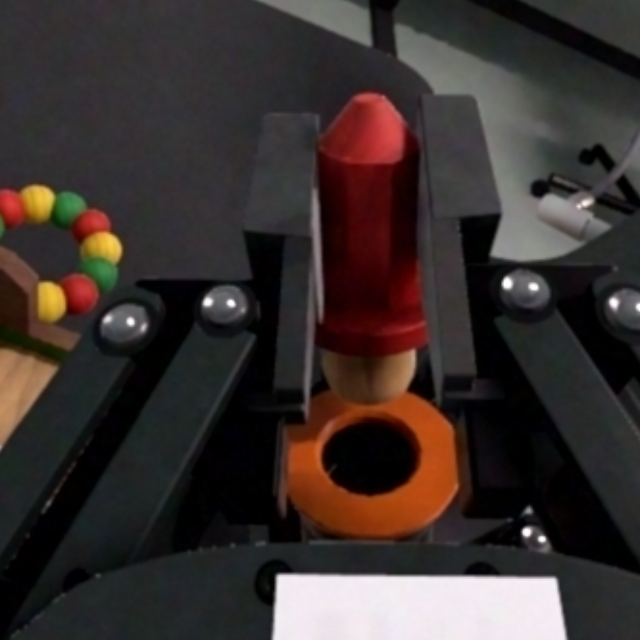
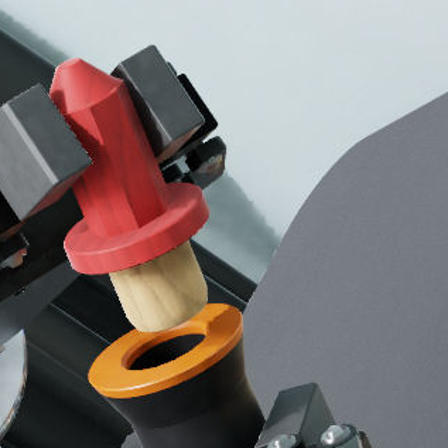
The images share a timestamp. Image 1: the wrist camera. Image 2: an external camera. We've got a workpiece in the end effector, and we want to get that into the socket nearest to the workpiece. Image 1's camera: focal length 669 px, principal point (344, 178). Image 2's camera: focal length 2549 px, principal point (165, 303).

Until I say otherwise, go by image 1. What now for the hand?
Move the workpiece 7.7 mm to the near side. Then push it straight in.
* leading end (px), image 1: (368, 377)
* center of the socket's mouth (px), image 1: (368, 450)
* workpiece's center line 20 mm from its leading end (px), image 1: (368, 268)
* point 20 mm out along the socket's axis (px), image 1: (370, 345)
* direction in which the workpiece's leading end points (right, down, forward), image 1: [0.01, 0.90, 0.44]
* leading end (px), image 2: (172, 314)
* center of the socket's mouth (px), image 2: (164, 345)
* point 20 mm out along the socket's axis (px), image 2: (118, 240)
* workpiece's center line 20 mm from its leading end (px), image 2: (127, 205)
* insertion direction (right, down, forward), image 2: [0.38, 0.86, 0.34]
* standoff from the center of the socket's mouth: 7.1 mm
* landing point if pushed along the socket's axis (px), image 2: (188, 351)
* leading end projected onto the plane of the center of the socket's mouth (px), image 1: (367, 410)
